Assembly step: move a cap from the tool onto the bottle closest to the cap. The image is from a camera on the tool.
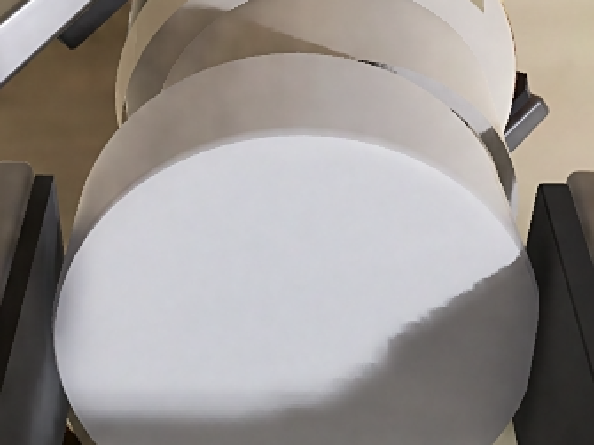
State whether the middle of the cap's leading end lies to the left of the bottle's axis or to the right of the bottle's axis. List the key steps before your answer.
Leading end at (291, 256), bottle at (331, 222)
Gap along the axis ≈ 6.6 mm
Pushed straight on, it lands at (290, 222)
Its miss has a component of 41.0 px left
Scale that way ≈ 8.0 px/mm
Offset = 41.0 / 8.0 = 5.1 mm
Answer: left
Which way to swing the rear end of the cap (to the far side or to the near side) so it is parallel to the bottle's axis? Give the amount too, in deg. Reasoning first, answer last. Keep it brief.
If it were straight, the cap would be seen about 40° from end-on
It's seen about 32° from end-on
Its rear end leans 40 - 32 = 8° to the near side, so its leading end points to the far side
Answer: 8° to the far side
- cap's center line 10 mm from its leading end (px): (293, 302)
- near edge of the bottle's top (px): (323, 59)
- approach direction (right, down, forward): [0.00, -0.63, 0.77]
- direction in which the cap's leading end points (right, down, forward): [0.00, -0.52, 0.86]
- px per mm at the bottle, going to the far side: 6.2
